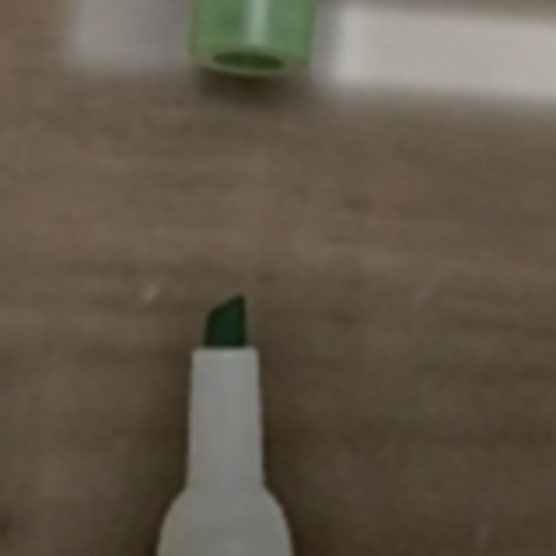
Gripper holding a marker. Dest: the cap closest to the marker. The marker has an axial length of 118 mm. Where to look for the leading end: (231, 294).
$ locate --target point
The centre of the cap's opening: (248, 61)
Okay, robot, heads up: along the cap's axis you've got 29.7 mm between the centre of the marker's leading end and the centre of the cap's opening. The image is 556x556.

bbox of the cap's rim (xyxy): [211, 52, 285, 70]
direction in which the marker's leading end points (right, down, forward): [-0.01, -0.99, 0.16]
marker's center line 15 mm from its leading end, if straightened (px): (220, 419)
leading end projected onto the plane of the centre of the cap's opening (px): (252, 61)
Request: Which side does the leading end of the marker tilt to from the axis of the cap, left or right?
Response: left
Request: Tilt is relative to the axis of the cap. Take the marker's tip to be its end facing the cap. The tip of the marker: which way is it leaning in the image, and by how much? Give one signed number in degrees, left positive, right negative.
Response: 5°
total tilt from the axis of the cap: 5 degrees
